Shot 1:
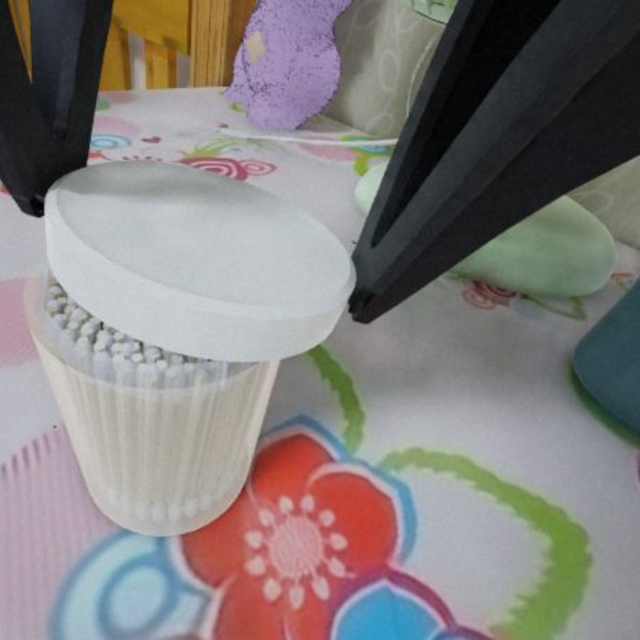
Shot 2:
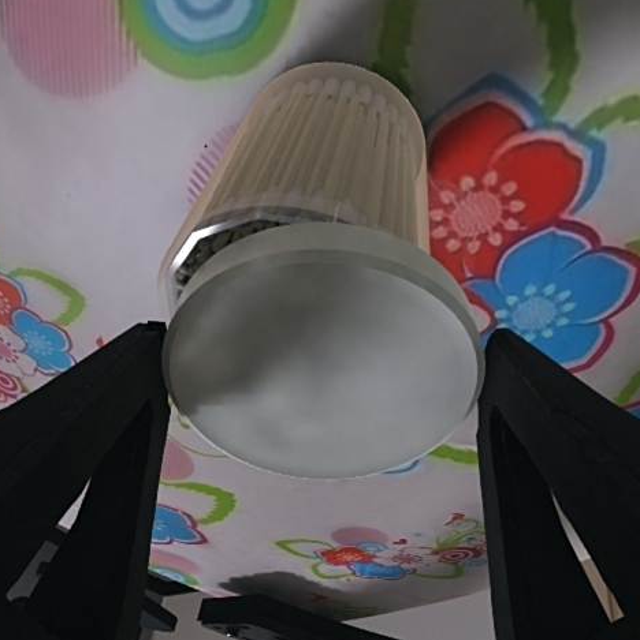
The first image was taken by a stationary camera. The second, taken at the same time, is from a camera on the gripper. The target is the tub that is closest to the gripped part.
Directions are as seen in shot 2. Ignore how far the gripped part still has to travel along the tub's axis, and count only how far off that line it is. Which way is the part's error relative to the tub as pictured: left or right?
Right
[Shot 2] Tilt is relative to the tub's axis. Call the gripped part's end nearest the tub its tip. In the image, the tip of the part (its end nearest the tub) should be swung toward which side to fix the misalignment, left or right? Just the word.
right
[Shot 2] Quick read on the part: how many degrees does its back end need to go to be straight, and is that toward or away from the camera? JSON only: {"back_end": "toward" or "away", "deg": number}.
{"back_end": "away", "deg": 8}
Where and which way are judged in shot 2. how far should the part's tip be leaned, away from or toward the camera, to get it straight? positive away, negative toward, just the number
-8°
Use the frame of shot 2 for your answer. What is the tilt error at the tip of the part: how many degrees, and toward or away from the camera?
8° away from the camera
